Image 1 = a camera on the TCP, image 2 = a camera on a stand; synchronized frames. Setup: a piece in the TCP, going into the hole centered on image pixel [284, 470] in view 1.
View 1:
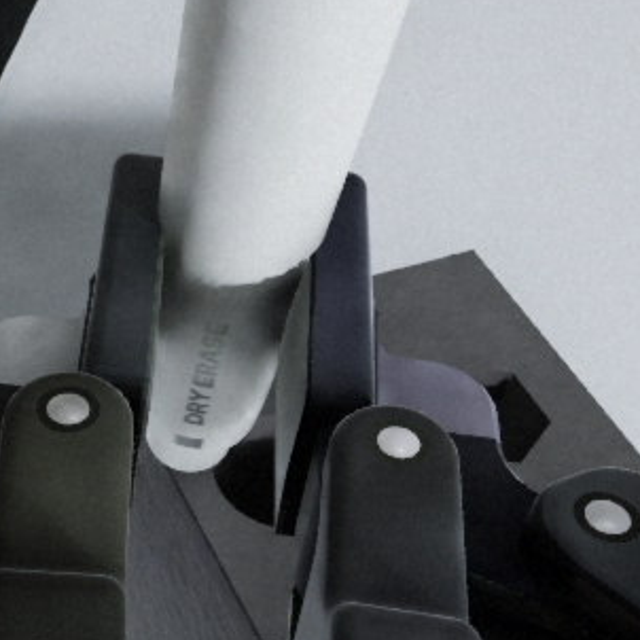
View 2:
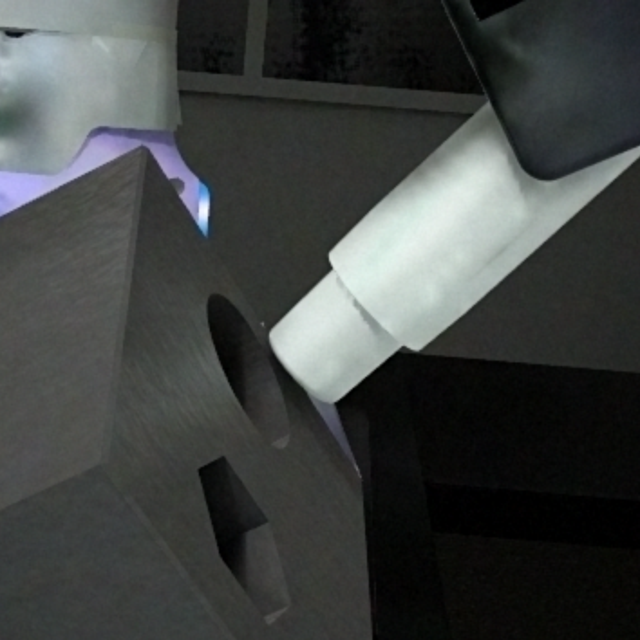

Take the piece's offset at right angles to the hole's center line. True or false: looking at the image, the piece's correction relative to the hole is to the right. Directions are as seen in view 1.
True

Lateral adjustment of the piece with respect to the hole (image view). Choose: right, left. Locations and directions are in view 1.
Right

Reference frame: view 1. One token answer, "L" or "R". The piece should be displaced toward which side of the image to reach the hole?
R

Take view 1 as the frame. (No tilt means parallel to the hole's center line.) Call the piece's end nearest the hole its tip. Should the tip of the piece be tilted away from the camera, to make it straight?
No

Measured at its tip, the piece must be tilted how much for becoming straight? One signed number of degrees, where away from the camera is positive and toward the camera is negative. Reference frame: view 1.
-17°

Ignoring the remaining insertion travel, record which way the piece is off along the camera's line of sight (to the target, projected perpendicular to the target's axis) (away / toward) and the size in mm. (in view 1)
Away, 1 mm

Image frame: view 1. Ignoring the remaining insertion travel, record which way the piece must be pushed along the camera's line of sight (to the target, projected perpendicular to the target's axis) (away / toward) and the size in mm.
Toward, 1 mm

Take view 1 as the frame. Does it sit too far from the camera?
Yes.
